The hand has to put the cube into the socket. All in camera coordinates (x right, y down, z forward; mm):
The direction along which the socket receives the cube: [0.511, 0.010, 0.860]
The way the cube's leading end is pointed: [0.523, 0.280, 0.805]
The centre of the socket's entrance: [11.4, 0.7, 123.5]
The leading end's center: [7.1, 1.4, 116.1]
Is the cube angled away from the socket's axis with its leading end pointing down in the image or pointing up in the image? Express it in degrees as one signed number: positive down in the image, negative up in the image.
+15.7
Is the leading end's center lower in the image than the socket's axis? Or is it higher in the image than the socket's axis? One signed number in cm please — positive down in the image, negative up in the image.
+0.1
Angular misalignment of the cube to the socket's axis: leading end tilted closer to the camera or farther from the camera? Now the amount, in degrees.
closer, 2.3 degrees
